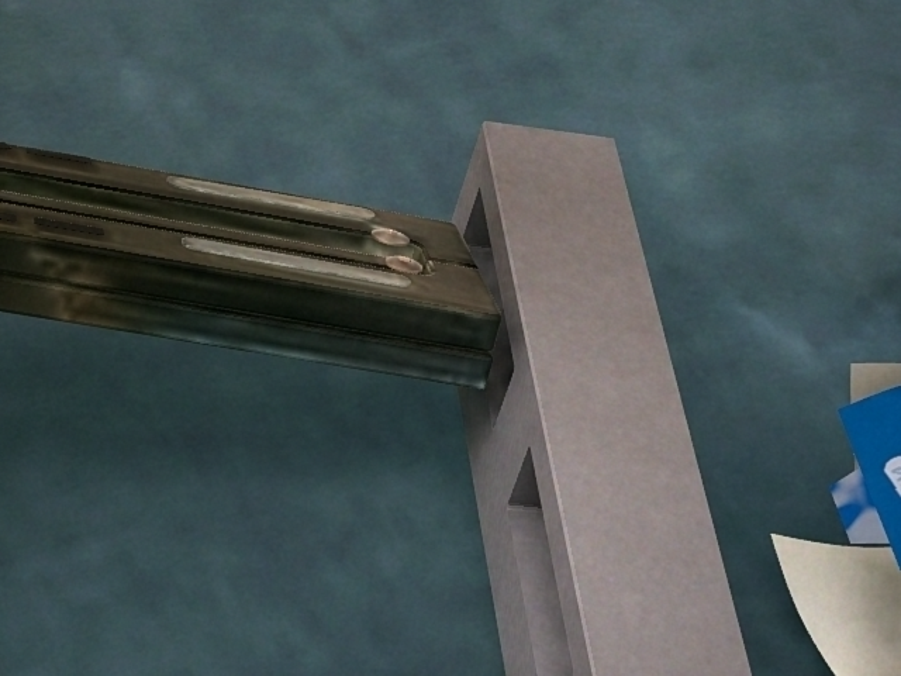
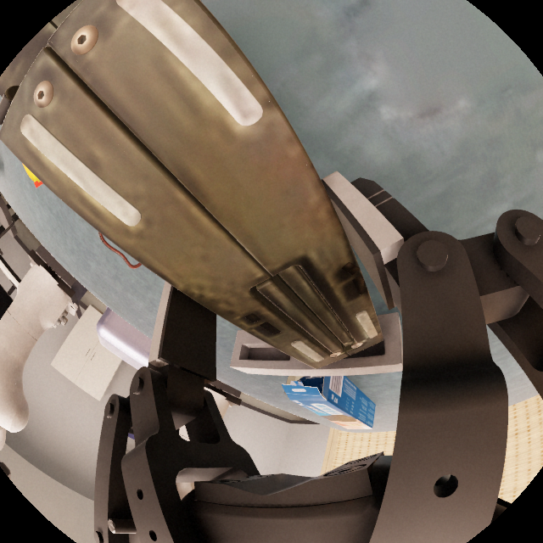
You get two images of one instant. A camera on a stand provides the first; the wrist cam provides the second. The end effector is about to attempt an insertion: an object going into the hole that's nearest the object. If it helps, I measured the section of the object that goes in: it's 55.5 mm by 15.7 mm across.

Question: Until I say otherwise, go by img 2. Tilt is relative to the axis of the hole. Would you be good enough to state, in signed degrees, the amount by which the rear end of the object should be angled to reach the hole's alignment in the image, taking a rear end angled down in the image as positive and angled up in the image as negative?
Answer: -2°
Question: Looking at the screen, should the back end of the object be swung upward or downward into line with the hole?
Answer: upward
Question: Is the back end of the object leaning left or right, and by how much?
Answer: Right, 2°
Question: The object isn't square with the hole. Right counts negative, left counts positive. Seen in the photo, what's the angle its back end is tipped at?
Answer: -2°
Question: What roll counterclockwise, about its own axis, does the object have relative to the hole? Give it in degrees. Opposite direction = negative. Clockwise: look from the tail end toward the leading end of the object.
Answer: 20
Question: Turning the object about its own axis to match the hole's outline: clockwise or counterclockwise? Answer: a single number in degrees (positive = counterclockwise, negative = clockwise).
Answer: -20
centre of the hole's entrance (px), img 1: [486, 304]
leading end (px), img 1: [471, 303]
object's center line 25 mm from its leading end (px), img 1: [351, 283]
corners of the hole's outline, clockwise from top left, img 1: [479, 185], [515, 368], [493, 430], [460, 246]
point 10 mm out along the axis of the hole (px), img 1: [438, 298]
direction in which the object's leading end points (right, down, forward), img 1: [0.96, 0.16, 0.23]
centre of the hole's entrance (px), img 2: [348, 347]
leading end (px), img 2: [346, 346]
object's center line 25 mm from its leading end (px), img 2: [337, 337]
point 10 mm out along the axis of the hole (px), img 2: [344, 344]
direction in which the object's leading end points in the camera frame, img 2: [0.50, 0.52, 0.69]
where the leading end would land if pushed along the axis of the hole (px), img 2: [347, 348]
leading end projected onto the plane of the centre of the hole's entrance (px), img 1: [486, 305]
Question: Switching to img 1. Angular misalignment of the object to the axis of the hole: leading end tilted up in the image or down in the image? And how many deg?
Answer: 3° down
